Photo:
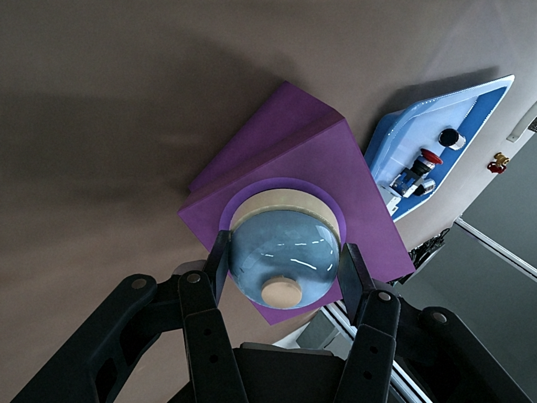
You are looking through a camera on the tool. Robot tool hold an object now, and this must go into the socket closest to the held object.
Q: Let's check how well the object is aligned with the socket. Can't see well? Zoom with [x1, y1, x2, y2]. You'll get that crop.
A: [170, 90, 410, 330]
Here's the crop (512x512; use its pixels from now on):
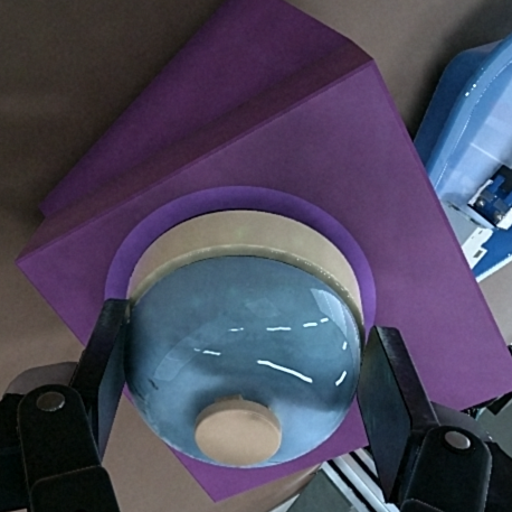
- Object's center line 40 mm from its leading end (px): x=238, y=421
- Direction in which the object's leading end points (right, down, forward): [0.07, -0.55, 0.83]

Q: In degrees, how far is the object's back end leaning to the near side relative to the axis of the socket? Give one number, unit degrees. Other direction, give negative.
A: -7

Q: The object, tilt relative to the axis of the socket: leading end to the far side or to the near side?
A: Near side
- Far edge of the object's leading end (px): x=242, y=389
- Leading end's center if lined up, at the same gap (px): x=238, y=321

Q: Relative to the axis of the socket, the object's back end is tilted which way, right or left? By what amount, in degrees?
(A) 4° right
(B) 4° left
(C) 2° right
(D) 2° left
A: D

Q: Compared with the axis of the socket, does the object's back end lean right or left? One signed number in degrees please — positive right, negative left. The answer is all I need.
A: -2
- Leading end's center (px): x=242, y=308
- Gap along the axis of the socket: 4.9 mm
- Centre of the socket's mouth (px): x=238, y=312

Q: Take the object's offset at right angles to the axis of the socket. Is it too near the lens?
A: Yes

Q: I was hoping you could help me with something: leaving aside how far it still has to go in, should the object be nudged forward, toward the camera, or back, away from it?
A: back
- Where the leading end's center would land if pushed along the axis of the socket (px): x=242, y=299

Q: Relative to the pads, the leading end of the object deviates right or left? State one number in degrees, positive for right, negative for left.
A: 0
